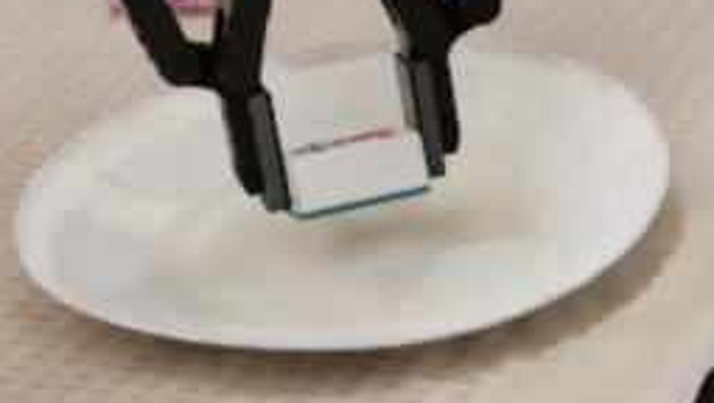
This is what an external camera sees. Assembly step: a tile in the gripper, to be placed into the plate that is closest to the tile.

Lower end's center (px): [356, 201]
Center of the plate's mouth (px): [352, 217]
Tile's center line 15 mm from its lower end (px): [346, 154]
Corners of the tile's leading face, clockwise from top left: [280, 211], [413, 181], [433, 191], [298, 222]
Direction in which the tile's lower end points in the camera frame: [0.19, 0.97, 0.17]
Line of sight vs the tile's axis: 82°
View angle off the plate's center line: 65°
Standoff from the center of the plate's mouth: 5.3 mm
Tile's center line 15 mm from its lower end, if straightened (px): [350, 157]
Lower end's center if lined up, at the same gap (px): [350, 201]
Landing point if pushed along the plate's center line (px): [358, 217]
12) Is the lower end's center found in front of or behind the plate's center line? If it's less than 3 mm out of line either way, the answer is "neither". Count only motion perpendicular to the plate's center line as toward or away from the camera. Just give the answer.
neither
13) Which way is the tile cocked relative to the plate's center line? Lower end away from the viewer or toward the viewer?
Toward
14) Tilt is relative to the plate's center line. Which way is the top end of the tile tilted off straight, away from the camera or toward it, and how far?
Away from the camera, 17 degrees
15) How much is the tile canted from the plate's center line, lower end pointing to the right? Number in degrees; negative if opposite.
+4
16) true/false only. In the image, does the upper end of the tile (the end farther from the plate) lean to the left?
true
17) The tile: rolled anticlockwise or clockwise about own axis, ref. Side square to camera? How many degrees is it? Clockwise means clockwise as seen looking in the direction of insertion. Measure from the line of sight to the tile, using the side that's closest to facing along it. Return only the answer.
Anticlockwise, 9°
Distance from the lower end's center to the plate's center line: 1.9 mm
